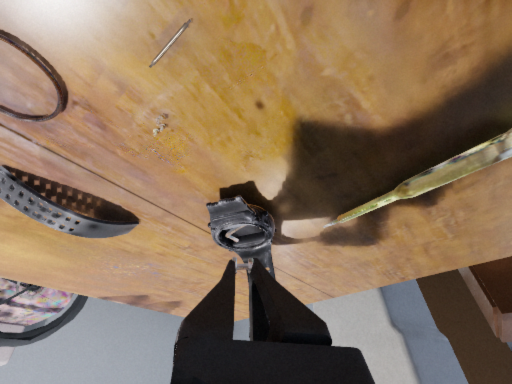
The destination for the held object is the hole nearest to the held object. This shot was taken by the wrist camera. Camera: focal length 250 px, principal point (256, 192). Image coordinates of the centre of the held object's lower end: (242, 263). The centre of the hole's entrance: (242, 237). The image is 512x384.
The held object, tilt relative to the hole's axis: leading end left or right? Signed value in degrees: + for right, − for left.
+1
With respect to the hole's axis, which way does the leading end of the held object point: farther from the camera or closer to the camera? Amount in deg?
farther, 15 degrees
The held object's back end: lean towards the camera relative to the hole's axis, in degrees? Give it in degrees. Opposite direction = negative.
+15
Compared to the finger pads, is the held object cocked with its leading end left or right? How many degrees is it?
Hard to tell from this view: somewhere between 27 degrees left and 18 degrees right. A closer look or another angle would help.
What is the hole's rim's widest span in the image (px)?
49 px
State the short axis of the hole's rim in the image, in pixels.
24 px
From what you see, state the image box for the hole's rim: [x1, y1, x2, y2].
[218, 224, 267, 248]
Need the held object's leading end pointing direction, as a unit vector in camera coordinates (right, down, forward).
[-0.03, -0.58, 0.81]
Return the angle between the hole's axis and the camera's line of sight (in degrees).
61 degrees
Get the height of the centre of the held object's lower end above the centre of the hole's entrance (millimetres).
20.9 mm
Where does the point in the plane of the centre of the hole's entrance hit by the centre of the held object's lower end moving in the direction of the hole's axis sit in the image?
(242, 236)
